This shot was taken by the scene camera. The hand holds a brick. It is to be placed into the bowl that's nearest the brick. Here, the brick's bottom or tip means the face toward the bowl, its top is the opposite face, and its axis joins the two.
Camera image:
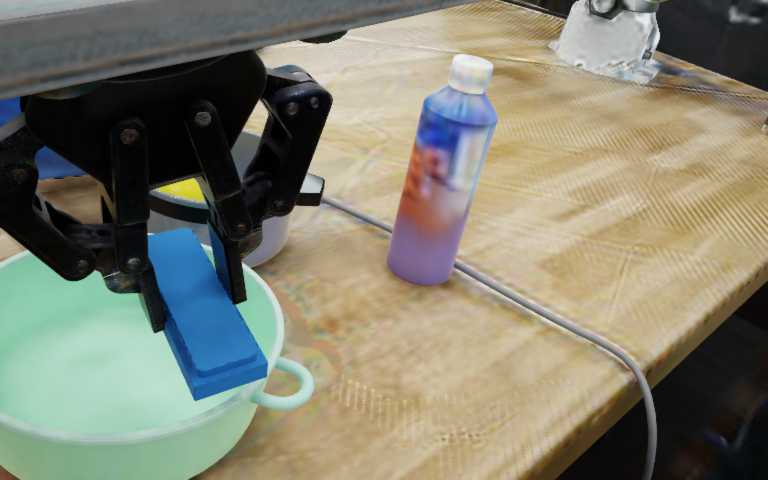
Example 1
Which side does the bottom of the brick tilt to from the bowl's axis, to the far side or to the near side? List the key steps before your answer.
Bottom at (193, 313)
10 mm back along its center line: (193, 297)
If it were straight, that would be at (194, 296)
The difference has a component of 1.4 px to the near side
At about 1.36 px/mm, that's 1.4 / 1.36 = 1.0 mm
Its top leans asin(1.0 / 10) = 6° that way, so its bottom points to the far side
=> Far side
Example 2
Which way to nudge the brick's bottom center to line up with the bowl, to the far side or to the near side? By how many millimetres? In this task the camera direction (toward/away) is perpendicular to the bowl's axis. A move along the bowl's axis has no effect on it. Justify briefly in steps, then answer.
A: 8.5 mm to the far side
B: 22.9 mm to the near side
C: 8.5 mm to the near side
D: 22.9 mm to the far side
Bottom at (193, 313), bowl at (125, 316)
Gap along the axis ≈ 20.2 mm
Pushed straight in, it lands at (191, 346)
Its miss has a component of 31.1 px to the near side
Scale that way ≈ 1.36 px/mm
Offset = 31.1 / 1.36 = 22.9 mm
=> D
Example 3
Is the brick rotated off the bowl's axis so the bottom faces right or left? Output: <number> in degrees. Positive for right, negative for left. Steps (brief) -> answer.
Bottom at (193, 313)
10 mm back along its center line: (193, 297)
If it were straight, that would be at (194, 296)
The difference has a component of 1.7 px left
At about 2.29 px/mm, that's 1.7 / 2.29 = 0.7 mm
Its top leans asin(0.7 / 10) = 4° that way, so its bottom points right
=> 4
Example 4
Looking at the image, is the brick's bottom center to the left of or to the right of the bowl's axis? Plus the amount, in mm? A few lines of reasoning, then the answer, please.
Bottom at (193, 313), bowl at (125, 316)
Gap along the axis ≈ 20.2 mm
Pushed straight in, it lands at (191, 346)
Its miss has a component of 67.3 px right
Scale that way ≈ 2.18 px/mm
Offset = 67.3 / 2.18 = 30.9 mm
=> Right, 30.9 mm
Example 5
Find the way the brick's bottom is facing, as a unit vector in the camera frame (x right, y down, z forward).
[-0.15, 0.77, 0.62]
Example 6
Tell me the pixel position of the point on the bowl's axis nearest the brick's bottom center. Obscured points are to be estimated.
(125, 283)
